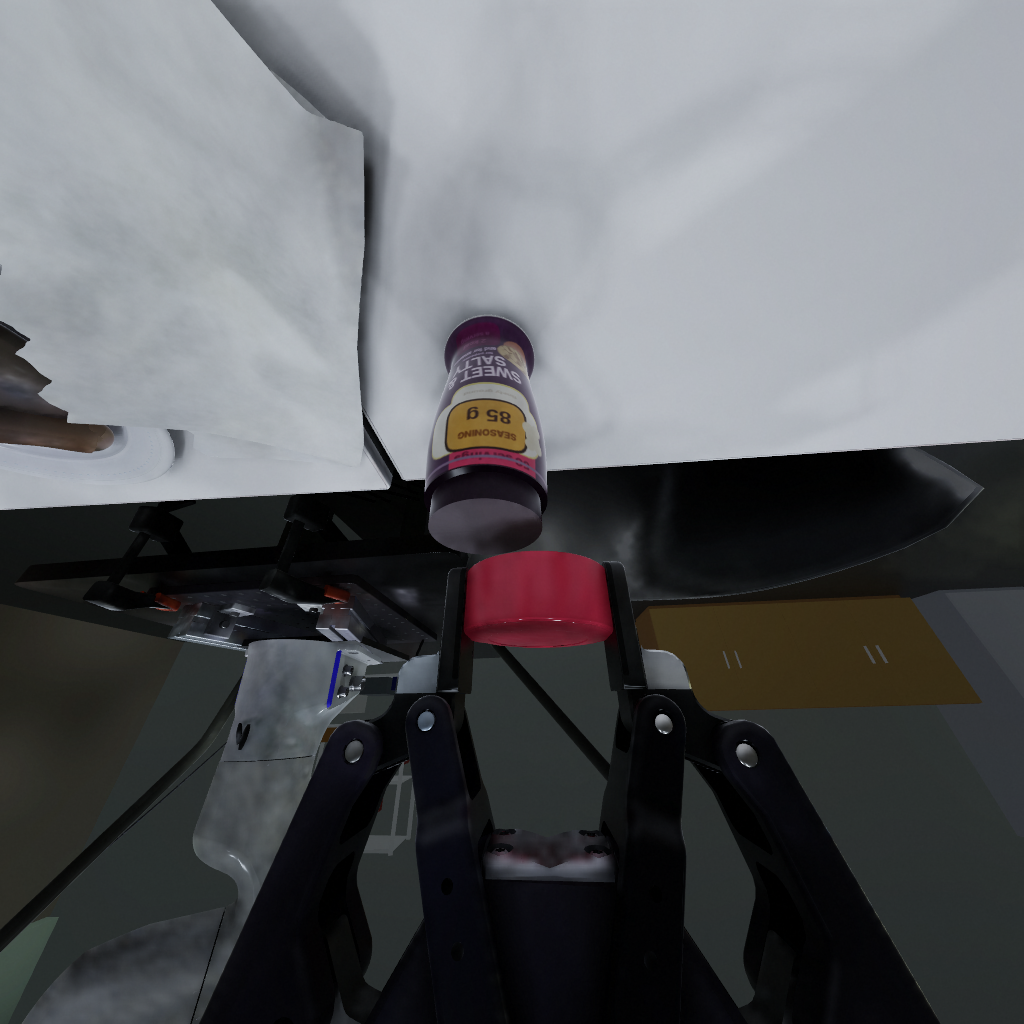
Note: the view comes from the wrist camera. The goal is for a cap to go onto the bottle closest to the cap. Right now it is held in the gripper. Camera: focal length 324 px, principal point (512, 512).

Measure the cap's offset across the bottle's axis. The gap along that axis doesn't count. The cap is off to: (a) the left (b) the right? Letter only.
b

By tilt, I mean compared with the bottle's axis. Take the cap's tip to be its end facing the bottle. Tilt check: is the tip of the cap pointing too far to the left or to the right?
right

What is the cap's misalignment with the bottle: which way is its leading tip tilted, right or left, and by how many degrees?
Right, 2 degrees

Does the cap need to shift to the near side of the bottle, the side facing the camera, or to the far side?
near

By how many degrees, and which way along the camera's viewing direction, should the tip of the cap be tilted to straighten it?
2° away from the camera

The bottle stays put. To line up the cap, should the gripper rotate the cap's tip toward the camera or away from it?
Rotate the tip 2° away from the camera.
